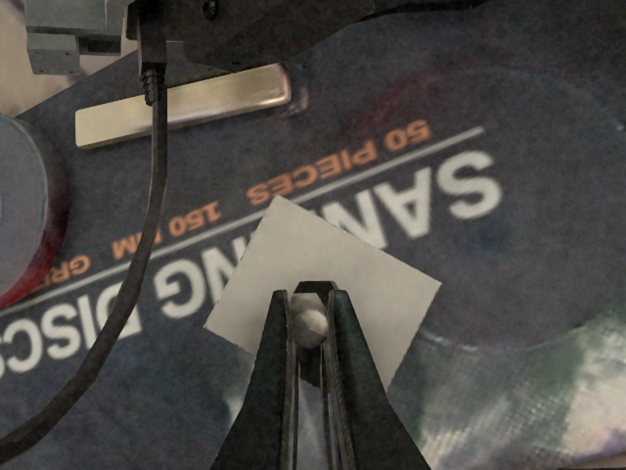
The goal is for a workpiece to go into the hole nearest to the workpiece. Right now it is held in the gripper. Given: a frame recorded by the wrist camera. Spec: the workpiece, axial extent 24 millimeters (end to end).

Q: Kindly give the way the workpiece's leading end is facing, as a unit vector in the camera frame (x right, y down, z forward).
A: [-0.07, -0.03, 1.00]
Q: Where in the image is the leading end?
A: (304, 312)
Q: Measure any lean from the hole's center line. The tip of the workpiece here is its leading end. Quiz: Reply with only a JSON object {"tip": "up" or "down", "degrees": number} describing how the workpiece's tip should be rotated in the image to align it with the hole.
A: {"tip": "down", "degrees": 5}
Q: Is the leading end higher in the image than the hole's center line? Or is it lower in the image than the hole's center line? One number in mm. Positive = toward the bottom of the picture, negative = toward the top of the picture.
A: 0.6
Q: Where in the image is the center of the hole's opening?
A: (318, 310)
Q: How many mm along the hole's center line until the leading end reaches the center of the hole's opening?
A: Hard to tell when looking along the axis: roughly 0 to 7 mm. A look from the side would settle it.
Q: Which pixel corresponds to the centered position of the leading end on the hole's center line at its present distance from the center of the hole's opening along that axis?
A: (318, 310)
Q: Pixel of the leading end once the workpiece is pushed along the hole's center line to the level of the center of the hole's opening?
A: (304, 312)
